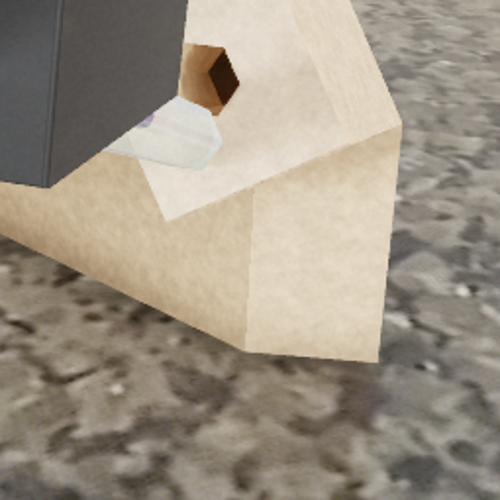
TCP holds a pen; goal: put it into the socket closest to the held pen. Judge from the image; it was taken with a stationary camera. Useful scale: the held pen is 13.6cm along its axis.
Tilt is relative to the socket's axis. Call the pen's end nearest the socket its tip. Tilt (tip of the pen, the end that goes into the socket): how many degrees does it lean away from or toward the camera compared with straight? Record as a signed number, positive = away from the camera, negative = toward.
4°

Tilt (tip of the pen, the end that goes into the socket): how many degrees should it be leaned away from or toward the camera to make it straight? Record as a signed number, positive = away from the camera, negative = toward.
-4°

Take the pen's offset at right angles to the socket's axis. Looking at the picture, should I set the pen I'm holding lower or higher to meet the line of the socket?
higher

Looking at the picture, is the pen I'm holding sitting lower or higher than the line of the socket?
lower

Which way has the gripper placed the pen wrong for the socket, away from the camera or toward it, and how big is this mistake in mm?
Away from the camera, 1.9 mm.

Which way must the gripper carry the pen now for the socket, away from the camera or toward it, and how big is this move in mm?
Toward the camera, 1.9 mm.

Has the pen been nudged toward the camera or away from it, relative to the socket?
Away from it

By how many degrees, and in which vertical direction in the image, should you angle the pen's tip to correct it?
9° up

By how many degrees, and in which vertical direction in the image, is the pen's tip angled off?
9° down
